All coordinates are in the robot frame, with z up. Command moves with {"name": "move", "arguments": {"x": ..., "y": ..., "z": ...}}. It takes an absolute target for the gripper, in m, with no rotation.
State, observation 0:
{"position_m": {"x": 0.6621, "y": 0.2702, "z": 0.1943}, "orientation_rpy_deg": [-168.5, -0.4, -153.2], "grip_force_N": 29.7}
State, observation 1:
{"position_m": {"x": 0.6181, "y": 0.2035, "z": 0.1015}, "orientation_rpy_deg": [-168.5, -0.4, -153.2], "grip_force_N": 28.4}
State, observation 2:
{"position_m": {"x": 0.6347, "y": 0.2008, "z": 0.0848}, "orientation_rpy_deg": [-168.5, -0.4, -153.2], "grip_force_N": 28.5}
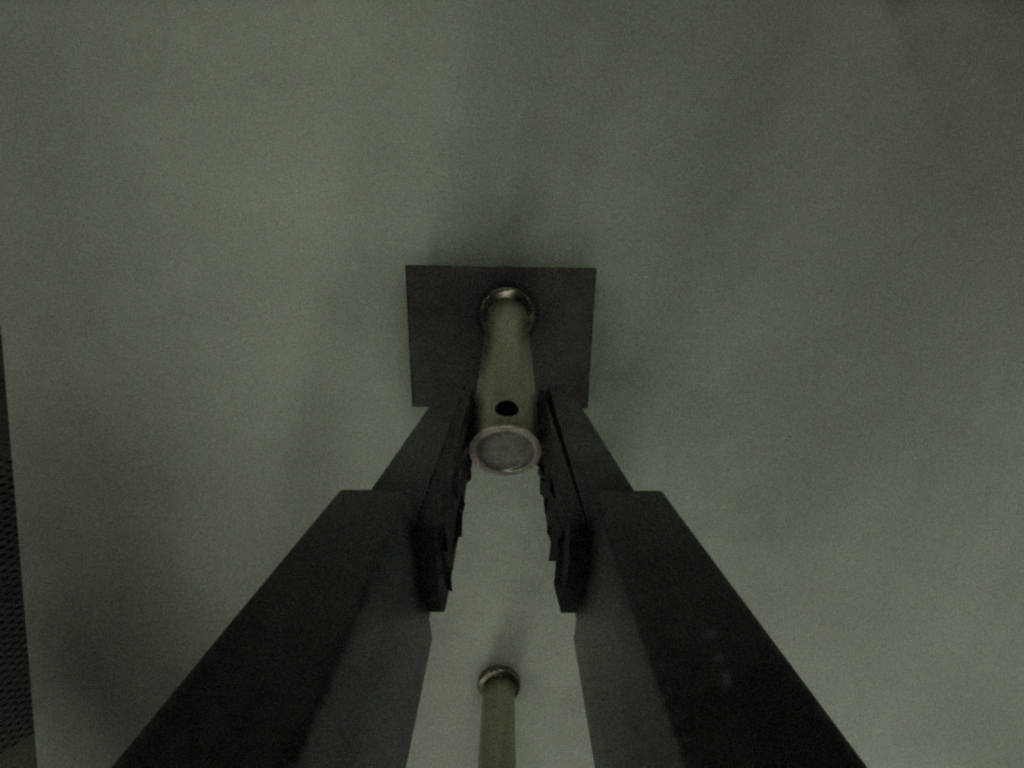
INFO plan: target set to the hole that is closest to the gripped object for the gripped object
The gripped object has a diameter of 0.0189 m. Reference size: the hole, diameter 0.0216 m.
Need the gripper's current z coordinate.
0.0848 m
